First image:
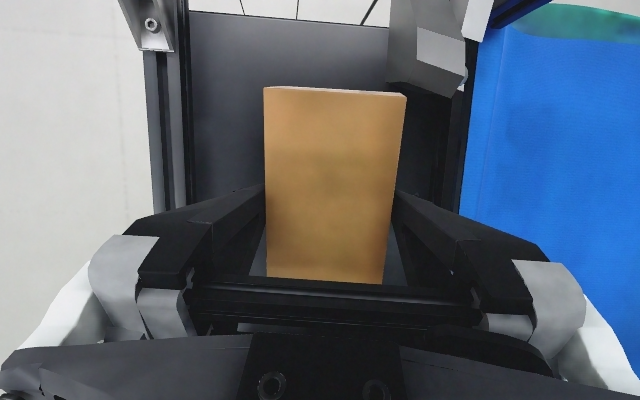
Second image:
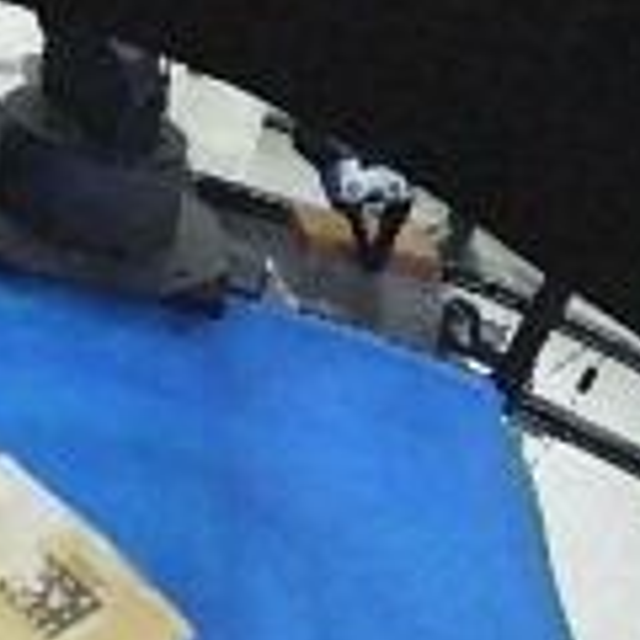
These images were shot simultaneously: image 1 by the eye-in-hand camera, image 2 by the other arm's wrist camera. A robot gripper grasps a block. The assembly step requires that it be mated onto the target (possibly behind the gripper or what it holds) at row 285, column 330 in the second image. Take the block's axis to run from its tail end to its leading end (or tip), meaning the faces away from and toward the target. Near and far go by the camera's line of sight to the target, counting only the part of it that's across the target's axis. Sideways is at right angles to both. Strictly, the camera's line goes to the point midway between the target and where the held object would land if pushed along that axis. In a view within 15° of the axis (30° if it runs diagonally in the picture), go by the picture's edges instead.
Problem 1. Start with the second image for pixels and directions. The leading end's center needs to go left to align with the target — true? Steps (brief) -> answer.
Leading end at [363, 262], target at [330, 285]
Gap along the axis ≈ 34.0 mm
Pushed straight on, it lands at [349, 296]
Its miss has a component of 21.5 px right
Scale that way ≈ 1.34 px/mm
Offset = 21.5 / 1.34 = 16.0 mm
Answer: yes
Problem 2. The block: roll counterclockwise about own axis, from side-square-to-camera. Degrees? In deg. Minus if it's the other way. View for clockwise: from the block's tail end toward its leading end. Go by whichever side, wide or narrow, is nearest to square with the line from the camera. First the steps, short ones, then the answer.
Across its leading end, its midline runs from [297, 250] to [426, 276]
Square to the camera, that would run from [296, 243] to [429, 285]
So it's rolled about 17° counterclockwise
Answer: 17
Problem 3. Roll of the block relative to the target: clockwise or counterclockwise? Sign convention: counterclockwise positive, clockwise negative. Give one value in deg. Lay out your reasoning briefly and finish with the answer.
Across its leading end, its midline runs from [297, 250] to [426, 276]
Matched to the target, that would run from [297, 251] to [426, 276]
So it's rolled about 1° clockwise
Answer: -1
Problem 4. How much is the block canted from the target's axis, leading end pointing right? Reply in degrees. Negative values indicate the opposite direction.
11
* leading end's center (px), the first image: [333, 185]
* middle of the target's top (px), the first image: [316, 199]
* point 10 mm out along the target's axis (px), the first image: [317, 202]
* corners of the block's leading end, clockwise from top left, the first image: [280, 85], [400, 92], [376, 267], [279, 260]
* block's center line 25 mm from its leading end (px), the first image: [332, 201]
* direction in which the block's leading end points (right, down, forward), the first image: [0.05, -0.35, 0.94]
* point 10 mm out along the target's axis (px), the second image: [334, 275]
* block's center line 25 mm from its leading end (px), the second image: [367, 234]
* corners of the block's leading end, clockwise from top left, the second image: [289, 234], [416, 259], [438, 295], [305, 267]
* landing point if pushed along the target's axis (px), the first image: [327, 178]
